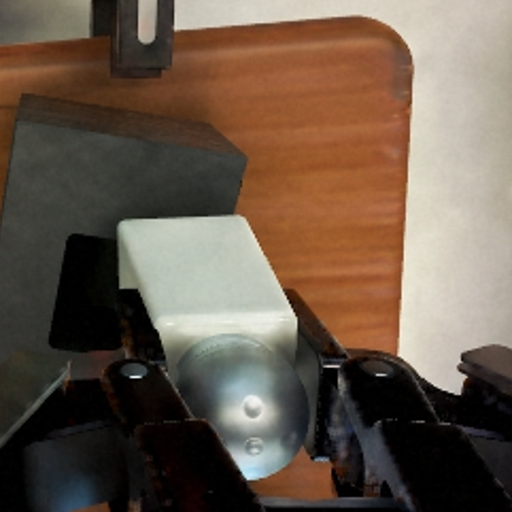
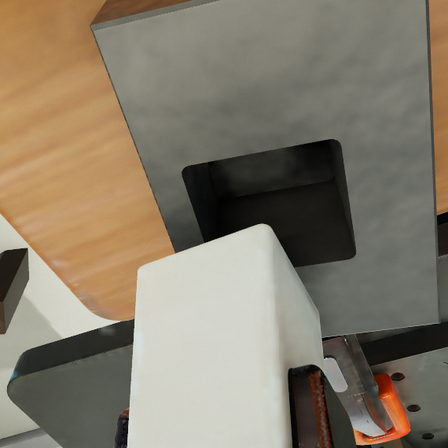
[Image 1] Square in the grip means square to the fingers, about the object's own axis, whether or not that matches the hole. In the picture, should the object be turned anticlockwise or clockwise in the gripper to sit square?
clockwise

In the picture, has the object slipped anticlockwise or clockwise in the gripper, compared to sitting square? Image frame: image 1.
anticlockwise

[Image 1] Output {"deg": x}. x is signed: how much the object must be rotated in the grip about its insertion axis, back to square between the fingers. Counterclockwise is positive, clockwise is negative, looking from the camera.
{"deg": -2}

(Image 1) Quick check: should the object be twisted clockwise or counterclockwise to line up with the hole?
clockwise

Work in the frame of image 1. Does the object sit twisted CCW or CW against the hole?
It sits twisted 12° CCW.

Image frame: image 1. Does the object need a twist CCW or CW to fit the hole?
It needs a 12° twist CW.

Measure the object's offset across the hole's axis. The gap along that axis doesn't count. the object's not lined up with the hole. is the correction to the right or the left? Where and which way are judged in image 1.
to the left

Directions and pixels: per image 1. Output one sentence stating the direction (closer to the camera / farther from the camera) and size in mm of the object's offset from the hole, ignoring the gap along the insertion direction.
The object is 6.0 mm closer to the camera.
